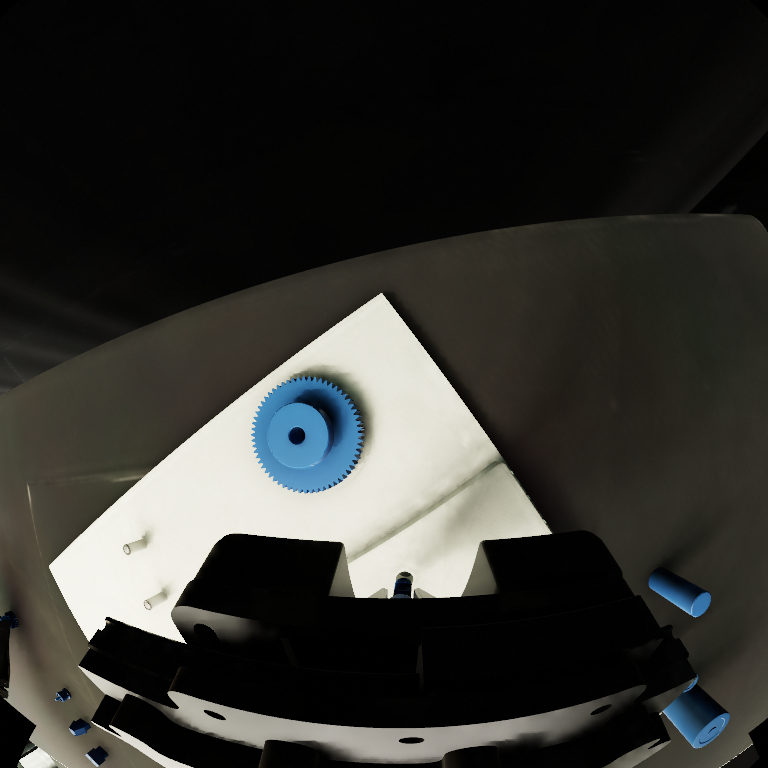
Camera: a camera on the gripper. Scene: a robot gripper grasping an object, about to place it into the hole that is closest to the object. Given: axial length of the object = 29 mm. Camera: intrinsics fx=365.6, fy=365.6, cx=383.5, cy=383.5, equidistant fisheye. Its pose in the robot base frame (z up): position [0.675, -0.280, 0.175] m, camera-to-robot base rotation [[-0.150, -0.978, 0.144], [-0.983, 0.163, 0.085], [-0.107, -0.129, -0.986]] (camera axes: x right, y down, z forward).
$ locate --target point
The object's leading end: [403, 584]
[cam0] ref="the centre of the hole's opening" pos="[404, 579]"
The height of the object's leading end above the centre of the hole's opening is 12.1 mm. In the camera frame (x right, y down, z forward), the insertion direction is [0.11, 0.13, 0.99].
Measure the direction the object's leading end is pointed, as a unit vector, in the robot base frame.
[0.08, 0.00, -1.00]
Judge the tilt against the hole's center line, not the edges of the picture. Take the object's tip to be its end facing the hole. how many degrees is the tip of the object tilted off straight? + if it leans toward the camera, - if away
+4°
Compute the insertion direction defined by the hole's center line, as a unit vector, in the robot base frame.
[0.00, 0.00, -1.00]
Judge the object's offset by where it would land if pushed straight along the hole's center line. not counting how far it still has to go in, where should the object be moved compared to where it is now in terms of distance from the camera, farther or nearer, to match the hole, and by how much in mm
farther, 2.3 mm
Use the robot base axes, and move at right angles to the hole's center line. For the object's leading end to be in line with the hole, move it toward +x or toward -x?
-x
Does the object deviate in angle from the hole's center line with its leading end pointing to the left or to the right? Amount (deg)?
1° left
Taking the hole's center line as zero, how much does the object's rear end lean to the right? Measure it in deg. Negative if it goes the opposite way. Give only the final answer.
+1
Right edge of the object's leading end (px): [411, 585]
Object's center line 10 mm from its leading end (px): [402, 594]
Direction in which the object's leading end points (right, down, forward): [0.10, 0.05, 0.99]
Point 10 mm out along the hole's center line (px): [403, 586]
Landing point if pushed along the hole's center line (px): [404, 575]
